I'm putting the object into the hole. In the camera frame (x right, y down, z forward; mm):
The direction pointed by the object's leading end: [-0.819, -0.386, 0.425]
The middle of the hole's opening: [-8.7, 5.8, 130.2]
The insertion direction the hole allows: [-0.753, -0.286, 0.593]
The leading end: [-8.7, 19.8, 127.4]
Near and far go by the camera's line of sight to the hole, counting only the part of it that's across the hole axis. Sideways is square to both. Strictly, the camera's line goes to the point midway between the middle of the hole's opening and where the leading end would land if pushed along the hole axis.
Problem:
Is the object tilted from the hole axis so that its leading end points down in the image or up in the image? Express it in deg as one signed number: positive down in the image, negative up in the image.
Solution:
-2

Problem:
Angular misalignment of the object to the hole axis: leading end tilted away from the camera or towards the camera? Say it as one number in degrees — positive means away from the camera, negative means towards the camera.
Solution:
-12

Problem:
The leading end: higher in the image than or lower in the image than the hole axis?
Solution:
lower
